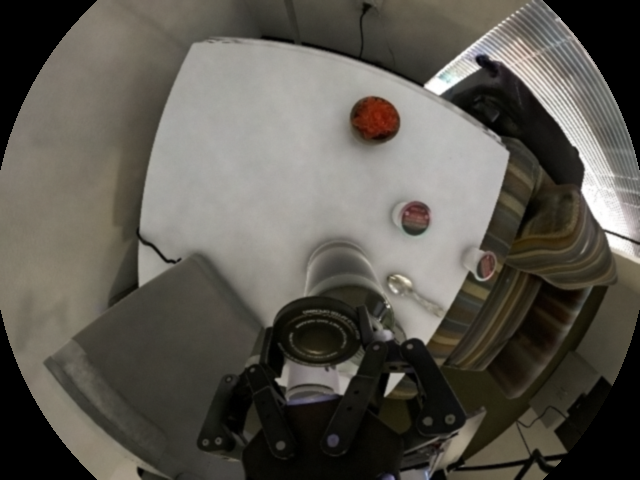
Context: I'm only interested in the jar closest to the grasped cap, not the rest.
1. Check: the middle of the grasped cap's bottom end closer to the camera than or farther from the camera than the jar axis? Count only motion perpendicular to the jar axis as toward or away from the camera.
closer
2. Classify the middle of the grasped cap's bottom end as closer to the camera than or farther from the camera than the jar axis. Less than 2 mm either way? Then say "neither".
closer
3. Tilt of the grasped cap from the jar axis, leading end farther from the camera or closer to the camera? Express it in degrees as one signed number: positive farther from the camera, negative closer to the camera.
-6
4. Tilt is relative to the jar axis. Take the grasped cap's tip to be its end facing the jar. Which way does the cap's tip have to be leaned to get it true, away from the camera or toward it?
Away
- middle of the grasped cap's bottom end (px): (318, 331)
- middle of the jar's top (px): (351, 349)
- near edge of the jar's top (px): (350, 320)
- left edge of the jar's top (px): (314, 351)
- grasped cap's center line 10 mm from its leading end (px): (317, 341)
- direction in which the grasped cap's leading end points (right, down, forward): [0.01, -0.36, 0.93]
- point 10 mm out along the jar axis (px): (352, 357)
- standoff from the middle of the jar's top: 4.4 mm
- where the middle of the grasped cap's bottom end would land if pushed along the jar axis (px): (318, 328)
